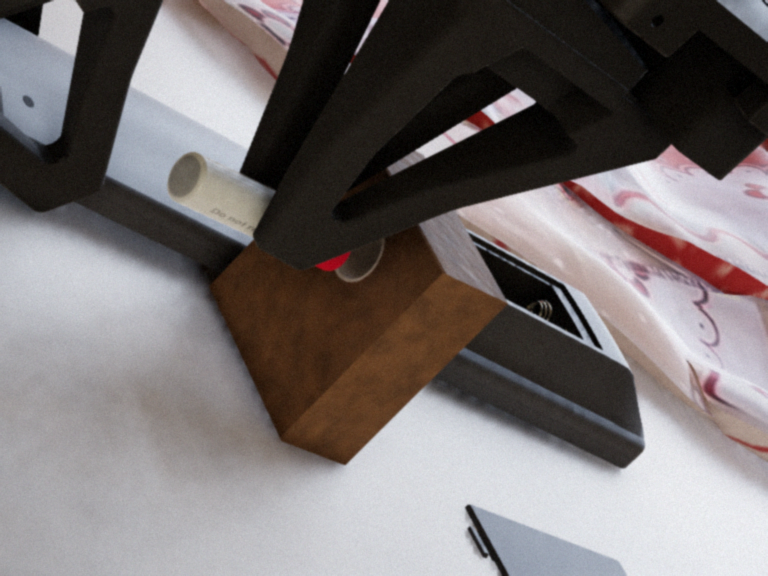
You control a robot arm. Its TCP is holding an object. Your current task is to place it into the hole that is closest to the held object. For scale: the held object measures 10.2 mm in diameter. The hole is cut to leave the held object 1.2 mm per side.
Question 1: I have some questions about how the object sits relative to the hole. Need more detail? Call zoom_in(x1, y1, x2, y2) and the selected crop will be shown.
zoom_in(140, 100, 380, 340)
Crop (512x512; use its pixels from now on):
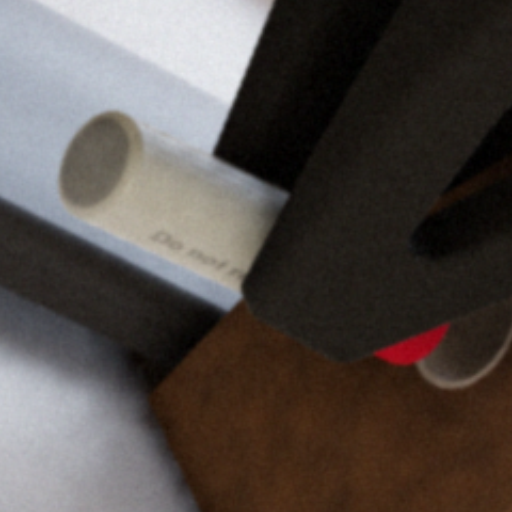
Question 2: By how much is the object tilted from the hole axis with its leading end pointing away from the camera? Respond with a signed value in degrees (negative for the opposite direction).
0.4
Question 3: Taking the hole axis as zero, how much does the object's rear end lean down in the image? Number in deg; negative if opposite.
-0.3
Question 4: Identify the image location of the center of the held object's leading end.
(425, 318)
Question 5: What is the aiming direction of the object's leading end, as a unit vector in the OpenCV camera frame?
[0.65, 0.30, 0.69]
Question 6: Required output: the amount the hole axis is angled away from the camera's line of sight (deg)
47.5°
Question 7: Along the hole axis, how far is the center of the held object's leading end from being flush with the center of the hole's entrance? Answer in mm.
4.7 mm
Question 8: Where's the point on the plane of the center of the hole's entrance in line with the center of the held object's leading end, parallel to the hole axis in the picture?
(458, 333)
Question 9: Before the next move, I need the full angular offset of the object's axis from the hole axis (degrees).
0.5°
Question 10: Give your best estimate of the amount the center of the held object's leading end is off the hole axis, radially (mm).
1.7 mm
